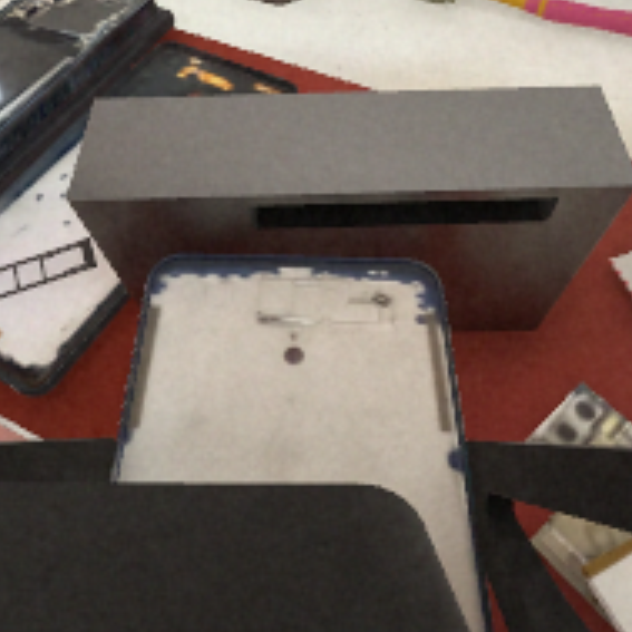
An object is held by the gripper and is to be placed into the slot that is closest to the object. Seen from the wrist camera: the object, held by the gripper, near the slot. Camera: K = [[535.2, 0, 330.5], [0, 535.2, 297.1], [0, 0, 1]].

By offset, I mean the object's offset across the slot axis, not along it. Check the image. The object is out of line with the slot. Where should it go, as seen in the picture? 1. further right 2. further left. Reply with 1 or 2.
1

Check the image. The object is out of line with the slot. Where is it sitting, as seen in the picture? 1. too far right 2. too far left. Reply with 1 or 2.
2

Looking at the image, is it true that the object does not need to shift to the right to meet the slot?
No

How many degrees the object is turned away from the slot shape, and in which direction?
5° clockwise

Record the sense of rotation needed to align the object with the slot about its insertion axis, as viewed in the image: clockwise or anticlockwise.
anticlockwise

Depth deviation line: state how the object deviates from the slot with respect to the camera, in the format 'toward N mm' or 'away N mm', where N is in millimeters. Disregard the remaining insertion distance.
away 11.0 mm

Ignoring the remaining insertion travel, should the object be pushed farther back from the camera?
No.
